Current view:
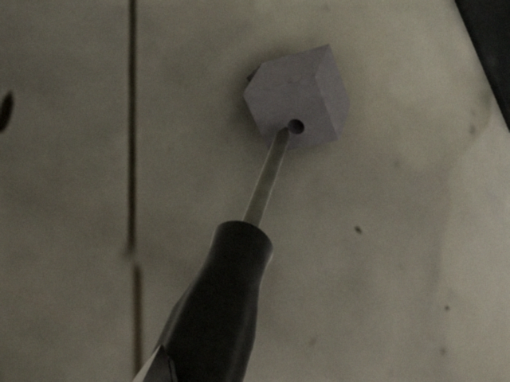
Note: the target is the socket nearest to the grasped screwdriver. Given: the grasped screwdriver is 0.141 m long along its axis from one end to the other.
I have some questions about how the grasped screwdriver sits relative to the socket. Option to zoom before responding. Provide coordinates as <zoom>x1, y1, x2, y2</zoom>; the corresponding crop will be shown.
<zoom>240, 90, 340, 190</zoom>
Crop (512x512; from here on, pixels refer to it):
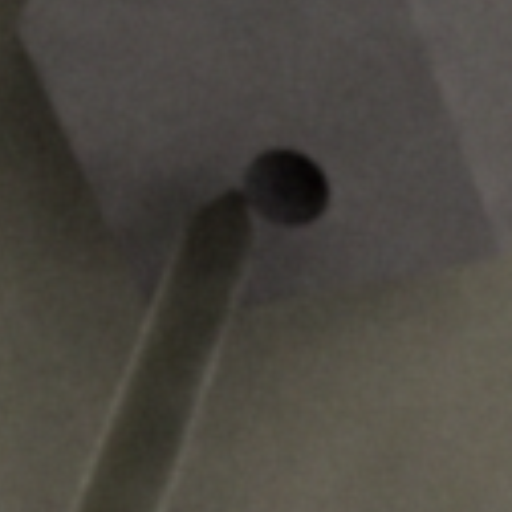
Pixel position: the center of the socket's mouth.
(285, 188)
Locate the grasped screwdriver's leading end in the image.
(234, 195)
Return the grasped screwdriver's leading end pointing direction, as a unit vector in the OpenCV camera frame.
[0.23, -0.58, 0.78]
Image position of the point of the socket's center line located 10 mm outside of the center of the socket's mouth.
(252, 265)
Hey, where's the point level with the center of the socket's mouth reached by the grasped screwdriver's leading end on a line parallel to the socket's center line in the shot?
(244, 173)
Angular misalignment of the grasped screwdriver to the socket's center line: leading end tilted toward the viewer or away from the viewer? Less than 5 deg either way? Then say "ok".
ok
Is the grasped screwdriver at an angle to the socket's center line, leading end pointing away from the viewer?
yes
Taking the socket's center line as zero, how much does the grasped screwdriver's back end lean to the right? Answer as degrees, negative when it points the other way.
2
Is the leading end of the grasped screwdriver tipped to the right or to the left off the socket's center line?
left
